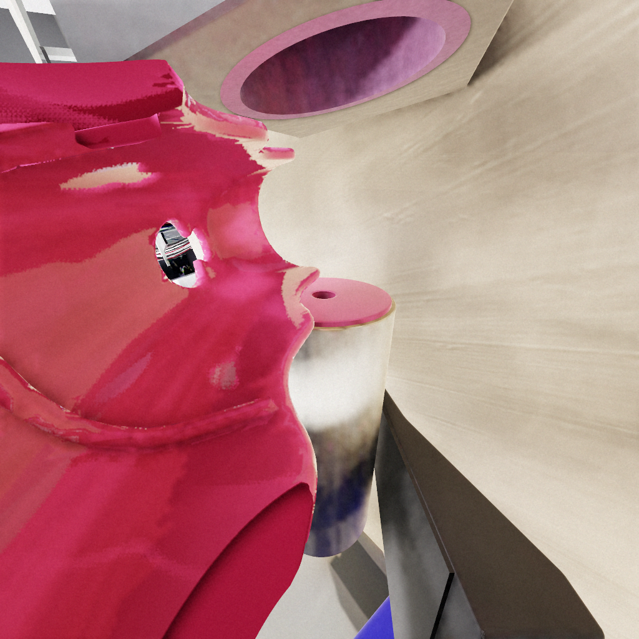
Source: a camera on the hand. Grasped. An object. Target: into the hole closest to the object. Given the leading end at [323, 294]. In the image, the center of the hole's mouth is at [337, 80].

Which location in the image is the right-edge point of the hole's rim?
[437, 54]

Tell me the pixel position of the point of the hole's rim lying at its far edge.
[334, 107]

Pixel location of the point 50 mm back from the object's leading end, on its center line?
[322, 418]

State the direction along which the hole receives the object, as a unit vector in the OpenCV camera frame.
[-0.19, -0.88, -0.44]

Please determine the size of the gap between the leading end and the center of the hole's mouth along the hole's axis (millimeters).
50 mm

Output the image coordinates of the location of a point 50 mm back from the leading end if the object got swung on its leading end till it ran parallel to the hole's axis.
[347, 412]

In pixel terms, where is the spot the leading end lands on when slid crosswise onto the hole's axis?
[362, 281]

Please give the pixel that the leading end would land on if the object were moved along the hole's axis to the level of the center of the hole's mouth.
[282, 85]

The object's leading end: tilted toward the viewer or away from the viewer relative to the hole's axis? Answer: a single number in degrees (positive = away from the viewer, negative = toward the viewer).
2.7

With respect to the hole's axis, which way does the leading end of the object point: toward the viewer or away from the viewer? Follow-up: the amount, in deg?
Away, 2.7°

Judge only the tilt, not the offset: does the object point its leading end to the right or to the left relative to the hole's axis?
Right

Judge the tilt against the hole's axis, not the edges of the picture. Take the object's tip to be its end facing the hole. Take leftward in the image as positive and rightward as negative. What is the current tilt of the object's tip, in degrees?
-11.2°

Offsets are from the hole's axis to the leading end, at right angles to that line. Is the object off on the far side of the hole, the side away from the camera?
No

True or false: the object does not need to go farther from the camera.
False
